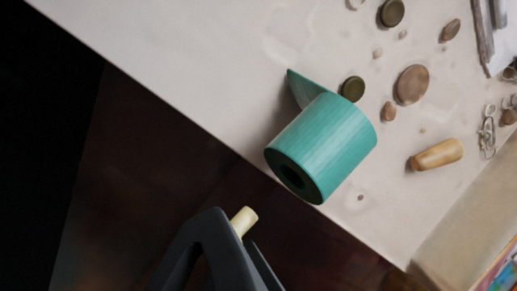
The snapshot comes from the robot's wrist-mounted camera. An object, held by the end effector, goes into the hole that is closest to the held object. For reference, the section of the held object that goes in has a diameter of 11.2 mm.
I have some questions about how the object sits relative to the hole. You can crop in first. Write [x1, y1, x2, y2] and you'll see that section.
[200, 120, 330, 250]
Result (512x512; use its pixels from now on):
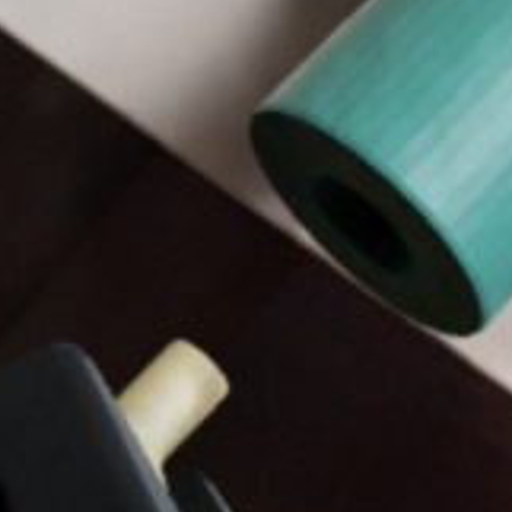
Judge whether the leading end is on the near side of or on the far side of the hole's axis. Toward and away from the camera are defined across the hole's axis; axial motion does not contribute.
Far side
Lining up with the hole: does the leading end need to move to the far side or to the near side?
Near side
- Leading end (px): (204,362)
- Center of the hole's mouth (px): (362,225)
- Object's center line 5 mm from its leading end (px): (165,403)
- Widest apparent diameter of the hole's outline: 138 px
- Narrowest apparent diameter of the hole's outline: 42 px
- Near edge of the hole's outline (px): (378,210)
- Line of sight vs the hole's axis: 72°
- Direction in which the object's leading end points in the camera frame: [0.68, -0.66, 0.33]
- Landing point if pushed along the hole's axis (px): (340,223)
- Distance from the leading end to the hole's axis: 4.3 mm
